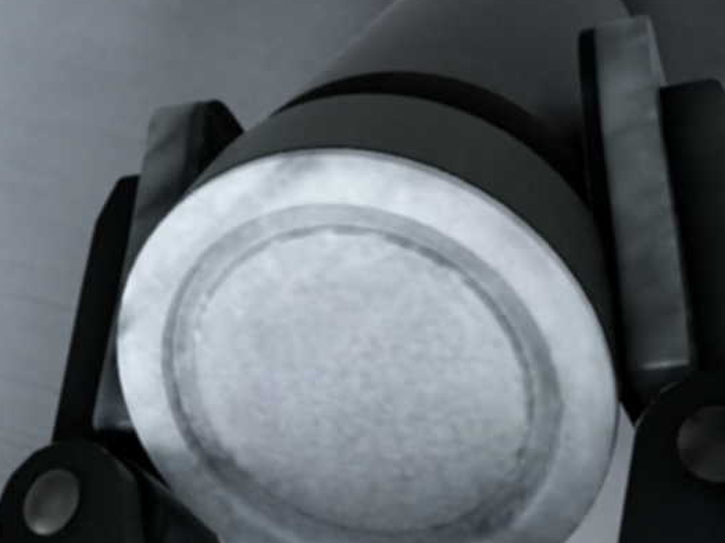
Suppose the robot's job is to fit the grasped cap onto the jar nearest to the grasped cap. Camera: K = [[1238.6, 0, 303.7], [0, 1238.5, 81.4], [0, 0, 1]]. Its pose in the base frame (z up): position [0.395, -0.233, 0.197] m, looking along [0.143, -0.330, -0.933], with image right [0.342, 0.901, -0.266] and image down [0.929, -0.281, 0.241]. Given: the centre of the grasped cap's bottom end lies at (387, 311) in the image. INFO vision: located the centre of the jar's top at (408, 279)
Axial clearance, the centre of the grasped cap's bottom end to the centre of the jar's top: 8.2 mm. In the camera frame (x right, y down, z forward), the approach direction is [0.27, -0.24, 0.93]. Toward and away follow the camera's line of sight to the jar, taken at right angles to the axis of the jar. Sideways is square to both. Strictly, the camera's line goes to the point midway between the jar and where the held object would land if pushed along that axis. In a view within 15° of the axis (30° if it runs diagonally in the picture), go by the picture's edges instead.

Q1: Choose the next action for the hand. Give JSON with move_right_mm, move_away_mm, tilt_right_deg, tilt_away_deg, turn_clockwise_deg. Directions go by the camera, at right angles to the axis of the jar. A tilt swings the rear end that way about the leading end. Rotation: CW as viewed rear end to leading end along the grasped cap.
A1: {"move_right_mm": 0.4, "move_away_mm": 0.3, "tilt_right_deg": -2, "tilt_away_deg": -4, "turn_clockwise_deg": 0}
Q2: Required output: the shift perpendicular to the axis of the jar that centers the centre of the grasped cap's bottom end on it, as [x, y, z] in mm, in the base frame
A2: [0.5, 0.1, 0.0]
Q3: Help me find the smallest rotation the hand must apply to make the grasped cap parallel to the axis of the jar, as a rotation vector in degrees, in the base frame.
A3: [-2, -4, 0]
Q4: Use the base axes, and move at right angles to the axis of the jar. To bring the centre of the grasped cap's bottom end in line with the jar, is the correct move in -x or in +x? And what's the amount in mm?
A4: +x, 0.5 mm
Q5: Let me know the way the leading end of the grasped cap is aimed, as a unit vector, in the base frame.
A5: [-0.07, 0.03, -1.00]
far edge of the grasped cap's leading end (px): (306, 477)
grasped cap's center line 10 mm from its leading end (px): (361, 372)
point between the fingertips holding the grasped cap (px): (413, 94)
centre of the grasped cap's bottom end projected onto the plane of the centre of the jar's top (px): (405, 275)
